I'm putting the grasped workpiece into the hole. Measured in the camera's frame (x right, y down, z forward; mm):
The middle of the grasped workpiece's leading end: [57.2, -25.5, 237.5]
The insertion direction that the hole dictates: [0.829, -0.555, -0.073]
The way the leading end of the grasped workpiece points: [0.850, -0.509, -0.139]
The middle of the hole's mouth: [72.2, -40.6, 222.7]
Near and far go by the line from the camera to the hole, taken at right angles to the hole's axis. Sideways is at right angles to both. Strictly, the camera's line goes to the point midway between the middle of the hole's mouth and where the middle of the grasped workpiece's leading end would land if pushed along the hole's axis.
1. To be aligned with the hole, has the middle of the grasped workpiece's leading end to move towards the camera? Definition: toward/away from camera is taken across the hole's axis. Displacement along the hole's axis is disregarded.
yes
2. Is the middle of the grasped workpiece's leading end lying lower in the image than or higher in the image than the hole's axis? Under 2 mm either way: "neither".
lower
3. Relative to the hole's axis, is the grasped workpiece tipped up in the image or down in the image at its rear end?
up
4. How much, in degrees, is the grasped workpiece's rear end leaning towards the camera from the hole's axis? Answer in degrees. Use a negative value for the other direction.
-4
